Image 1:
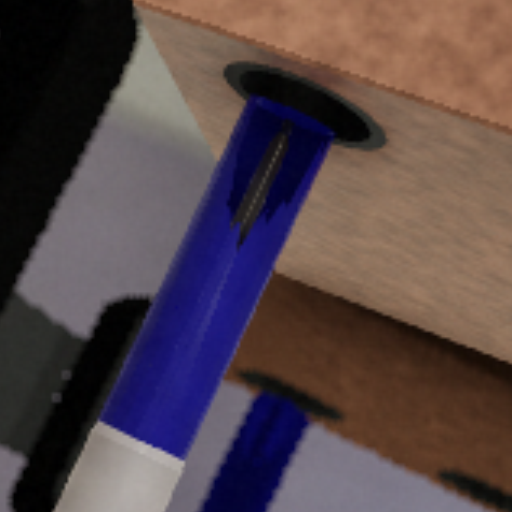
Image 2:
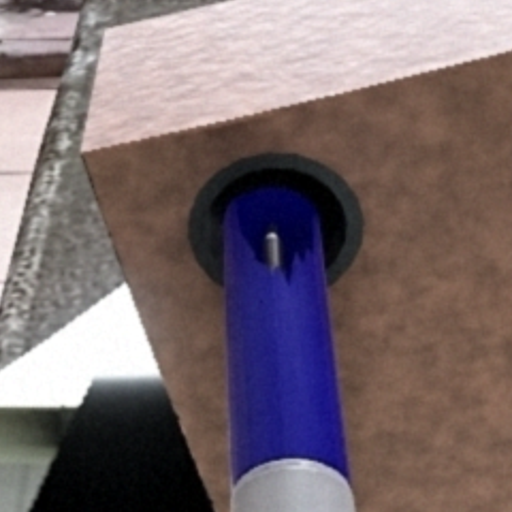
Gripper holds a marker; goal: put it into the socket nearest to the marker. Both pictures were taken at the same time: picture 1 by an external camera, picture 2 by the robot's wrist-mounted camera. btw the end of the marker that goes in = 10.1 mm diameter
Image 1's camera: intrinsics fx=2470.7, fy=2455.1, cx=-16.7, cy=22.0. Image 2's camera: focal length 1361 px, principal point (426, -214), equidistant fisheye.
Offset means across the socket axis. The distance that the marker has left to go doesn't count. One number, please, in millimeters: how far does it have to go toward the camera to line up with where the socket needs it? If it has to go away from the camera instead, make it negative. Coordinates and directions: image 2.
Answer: -2.3 mm
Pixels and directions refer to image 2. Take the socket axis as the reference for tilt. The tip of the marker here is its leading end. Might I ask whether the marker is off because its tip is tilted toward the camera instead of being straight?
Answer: Yes
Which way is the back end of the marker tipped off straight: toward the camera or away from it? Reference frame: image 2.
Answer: The back end is tipped away from the camera.
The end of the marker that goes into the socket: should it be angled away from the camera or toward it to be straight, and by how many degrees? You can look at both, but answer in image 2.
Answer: Away from the camera, 8°
